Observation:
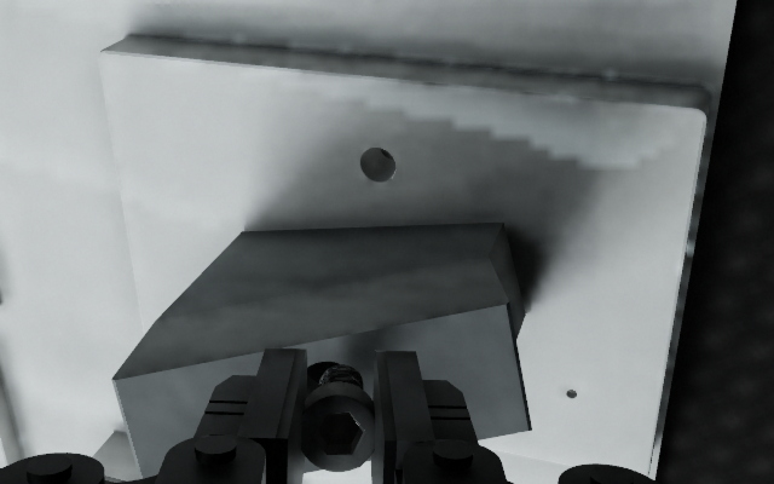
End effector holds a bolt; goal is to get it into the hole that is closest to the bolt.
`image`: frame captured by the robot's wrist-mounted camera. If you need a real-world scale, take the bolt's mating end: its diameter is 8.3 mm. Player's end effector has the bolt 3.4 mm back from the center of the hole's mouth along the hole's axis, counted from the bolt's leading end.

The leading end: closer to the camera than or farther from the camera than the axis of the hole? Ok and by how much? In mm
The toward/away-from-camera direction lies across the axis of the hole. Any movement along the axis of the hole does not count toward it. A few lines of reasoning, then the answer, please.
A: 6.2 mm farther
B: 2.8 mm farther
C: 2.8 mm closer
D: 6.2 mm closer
Leading end at (341, 385), hole at (327, 390)
Gap along the axis ≈ 3.4 mm
Pushed straight in, it lands at (342, 378)
Its miss has a component of 13.6 px closer to the camera
Scale that way ≈ 4.89 px/mm
Offset = 13.6 / 4.89 = 2.8 mm
=> C
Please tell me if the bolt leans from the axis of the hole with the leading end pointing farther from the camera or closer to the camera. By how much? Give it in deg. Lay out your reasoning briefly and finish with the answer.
If it were straight, the bolt would be seen about 22° from end-on
It's seen about 16° from end-on
Its rear end leans 22 - 16 = 6° closer to the camera, so its leading end points farther from the camera
=> 6° farther
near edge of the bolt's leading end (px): (344, 363)
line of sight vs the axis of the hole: 22°
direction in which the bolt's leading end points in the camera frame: [-0.03, -0.12, 0.99]
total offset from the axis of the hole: 3.8 mm
